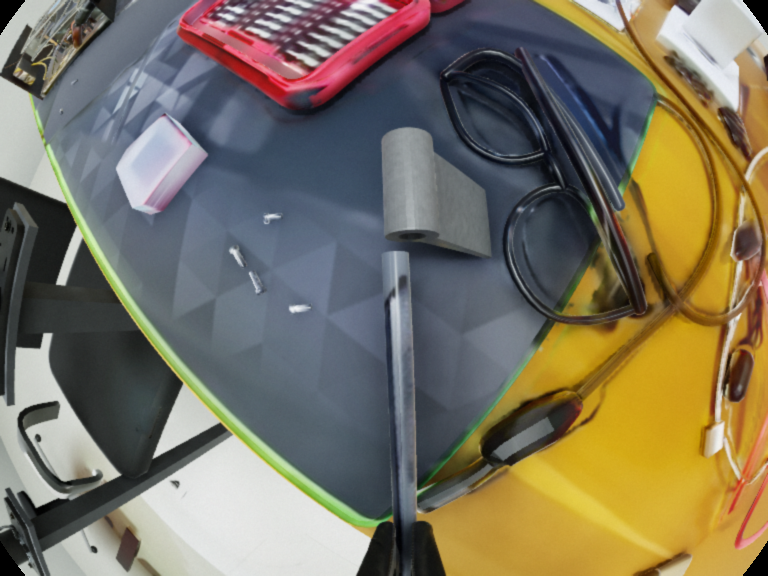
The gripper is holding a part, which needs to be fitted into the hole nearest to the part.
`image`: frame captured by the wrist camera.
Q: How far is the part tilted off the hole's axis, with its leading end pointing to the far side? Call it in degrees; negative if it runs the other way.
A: 0.3

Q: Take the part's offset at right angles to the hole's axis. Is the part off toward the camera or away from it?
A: toward

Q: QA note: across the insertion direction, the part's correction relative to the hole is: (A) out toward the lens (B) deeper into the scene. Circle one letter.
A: B

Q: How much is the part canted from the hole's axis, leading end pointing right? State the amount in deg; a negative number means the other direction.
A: -0.9

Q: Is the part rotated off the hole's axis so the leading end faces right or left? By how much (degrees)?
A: 0.9 degrees left
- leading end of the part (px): (395, 253)
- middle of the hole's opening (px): (412, 236)
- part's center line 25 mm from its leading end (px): (399, 348)
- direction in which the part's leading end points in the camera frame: [-0.04, -1.00, 0.08]
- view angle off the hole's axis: 76.6 degrees
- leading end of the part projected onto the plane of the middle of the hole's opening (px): (394, 233)
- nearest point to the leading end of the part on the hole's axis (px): (413, 255)
